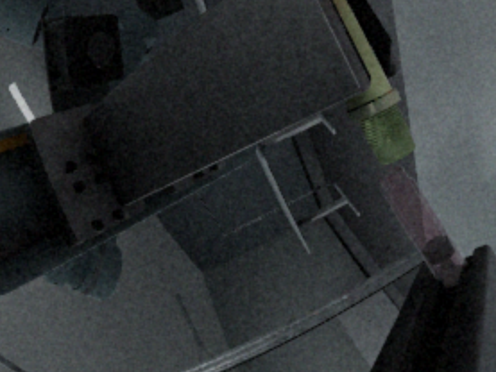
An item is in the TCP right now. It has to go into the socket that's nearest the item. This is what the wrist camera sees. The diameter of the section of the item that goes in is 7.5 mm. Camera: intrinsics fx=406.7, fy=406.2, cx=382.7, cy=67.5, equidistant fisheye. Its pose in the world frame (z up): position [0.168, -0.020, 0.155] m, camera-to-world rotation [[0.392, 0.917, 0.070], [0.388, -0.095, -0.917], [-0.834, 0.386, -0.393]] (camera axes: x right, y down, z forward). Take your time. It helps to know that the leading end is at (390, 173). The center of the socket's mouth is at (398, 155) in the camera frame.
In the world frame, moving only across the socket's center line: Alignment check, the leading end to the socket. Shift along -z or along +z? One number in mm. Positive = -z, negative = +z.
+2.9
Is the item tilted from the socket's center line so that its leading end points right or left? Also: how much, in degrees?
4.4° left
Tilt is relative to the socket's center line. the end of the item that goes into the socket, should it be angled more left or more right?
right
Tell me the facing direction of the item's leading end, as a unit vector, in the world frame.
[-0.99, -0.07, 0.10]
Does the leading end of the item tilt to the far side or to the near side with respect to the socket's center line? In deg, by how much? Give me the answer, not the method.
3.1° to the near side
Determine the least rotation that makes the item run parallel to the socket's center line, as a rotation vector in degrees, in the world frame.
[1, -5, 1]
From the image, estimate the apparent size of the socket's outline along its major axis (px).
35
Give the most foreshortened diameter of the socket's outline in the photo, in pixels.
7
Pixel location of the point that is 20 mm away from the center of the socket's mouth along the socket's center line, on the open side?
(438, 235)
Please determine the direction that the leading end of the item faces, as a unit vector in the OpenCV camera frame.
[-0.50, -0.86, -0.05]
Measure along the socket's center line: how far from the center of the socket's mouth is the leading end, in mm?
2.6 mm
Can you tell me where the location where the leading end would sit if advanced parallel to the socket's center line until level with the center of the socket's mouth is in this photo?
(384, 162)
